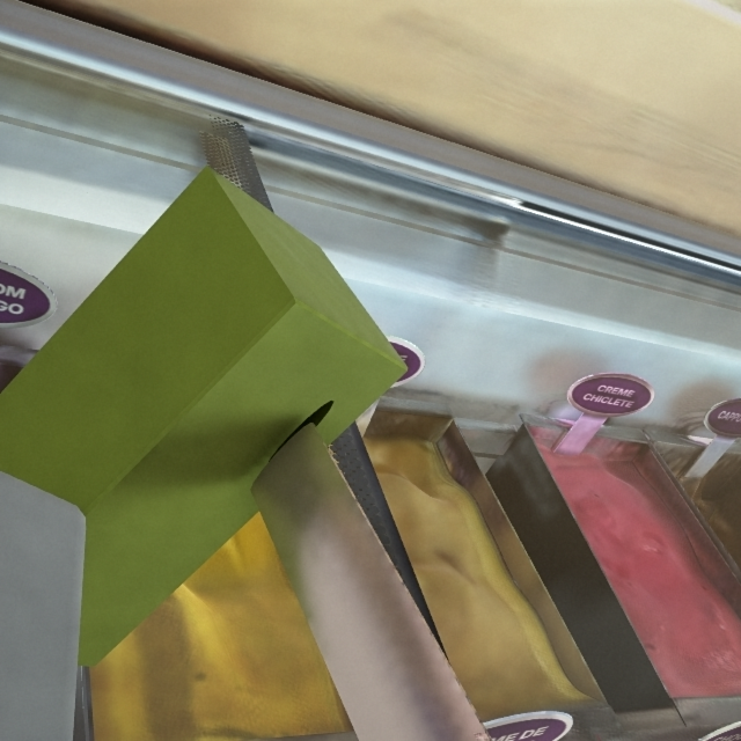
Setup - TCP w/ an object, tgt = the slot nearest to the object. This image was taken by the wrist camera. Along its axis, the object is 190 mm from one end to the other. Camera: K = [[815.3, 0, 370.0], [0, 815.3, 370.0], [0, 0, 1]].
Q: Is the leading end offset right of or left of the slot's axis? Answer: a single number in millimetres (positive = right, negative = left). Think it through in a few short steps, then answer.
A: Leading end at [281, 457], slot at [299, 434]
Gap along the axis ≈ 2.4 mm
Pushed straight in, it lands at [276, 446]
Its miss has a component of 26.6 px left
Scale that way ≈ 5.88 px/mm
Offset = 26.6 / 5.88 = 4.5 mm
Answer: -4.5
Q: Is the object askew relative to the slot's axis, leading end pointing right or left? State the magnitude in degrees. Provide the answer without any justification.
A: 1° right
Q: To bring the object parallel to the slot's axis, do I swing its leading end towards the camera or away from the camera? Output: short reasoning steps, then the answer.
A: If it were straight, the object would be seen about 56° from end-on
It's seen about 47° from end-on
Its tail end leans 56 - 47 = 9° towards the camera, so its leading end points away from the camera
Answer: towards
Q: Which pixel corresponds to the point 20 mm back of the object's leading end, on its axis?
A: [324, 543]
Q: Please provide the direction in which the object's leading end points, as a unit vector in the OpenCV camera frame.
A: [-0.40, -0.58, 0.71]
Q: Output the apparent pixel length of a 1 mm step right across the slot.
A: 5.8
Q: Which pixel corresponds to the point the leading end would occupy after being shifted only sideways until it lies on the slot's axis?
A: [305, 444]
